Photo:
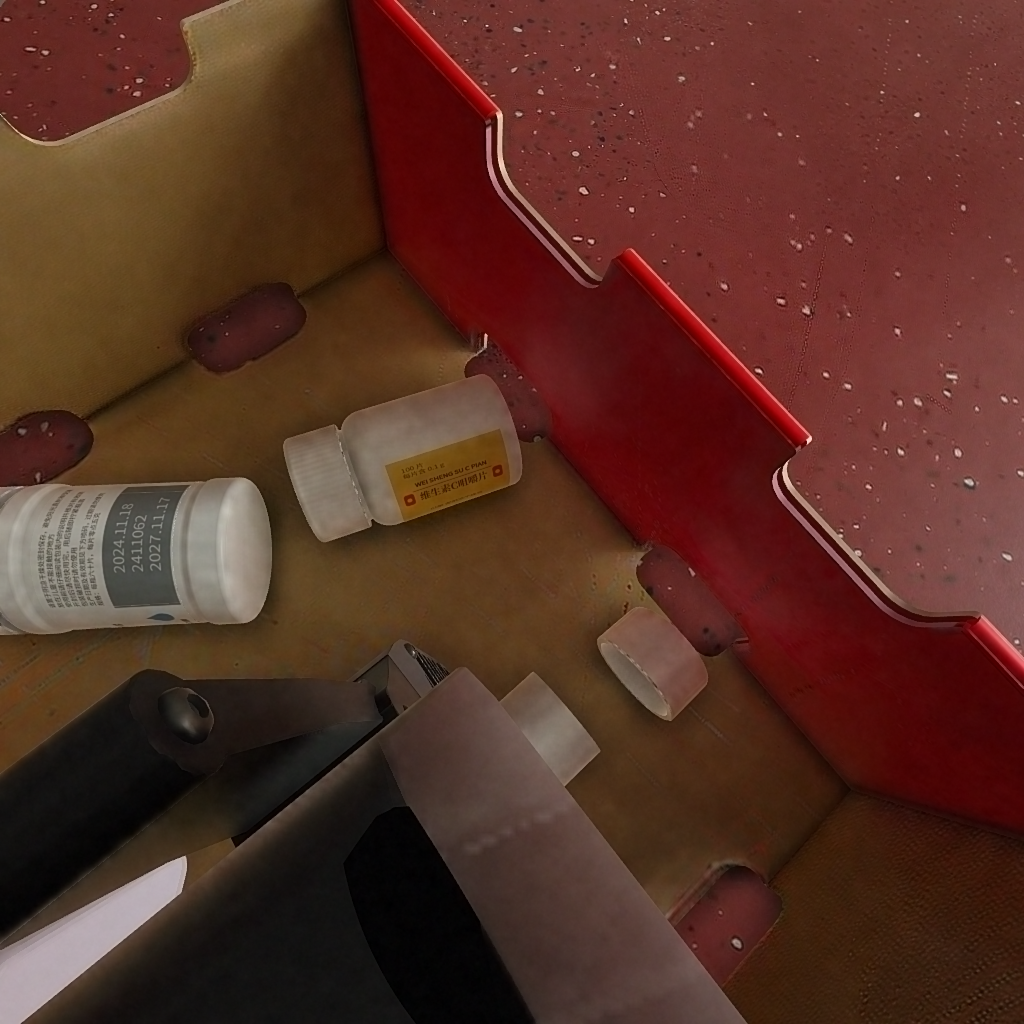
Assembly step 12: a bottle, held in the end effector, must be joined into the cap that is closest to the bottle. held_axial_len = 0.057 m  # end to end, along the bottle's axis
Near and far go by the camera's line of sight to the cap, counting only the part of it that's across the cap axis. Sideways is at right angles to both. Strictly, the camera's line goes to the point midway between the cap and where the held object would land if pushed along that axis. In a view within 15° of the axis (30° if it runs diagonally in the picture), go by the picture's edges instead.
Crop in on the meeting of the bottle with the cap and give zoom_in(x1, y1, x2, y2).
zoom_in(460, 550, 700, 790)
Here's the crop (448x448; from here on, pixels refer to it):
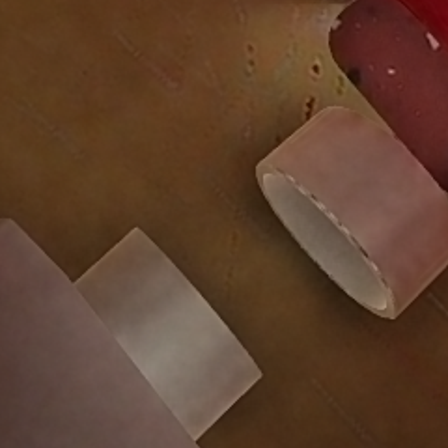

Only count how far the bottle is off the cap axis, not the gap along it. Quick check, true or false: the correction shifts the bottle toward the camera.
False

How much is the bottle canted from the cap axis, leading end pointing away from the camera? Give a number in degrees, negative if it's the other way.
-3

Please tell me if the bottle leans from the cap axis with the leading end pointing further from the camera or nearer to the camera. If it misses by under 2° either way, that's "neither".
nearer

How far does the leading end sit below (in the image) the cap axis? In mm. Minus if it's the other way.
-5.8

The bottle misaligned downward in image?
No

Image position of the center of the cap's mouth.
(322, 240)

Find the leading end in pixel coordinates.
(197, 299)

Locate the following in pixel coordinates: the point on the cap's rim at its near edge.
(338, 228)

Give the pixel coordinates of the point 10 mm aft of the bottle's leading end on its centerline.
(144, 349)

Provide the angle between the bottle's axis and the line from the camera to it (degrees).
87°

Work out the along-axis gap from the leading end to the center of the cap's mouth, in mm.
22.4 mm

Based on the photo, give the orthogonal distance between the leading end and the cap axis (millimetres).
15.2 mm
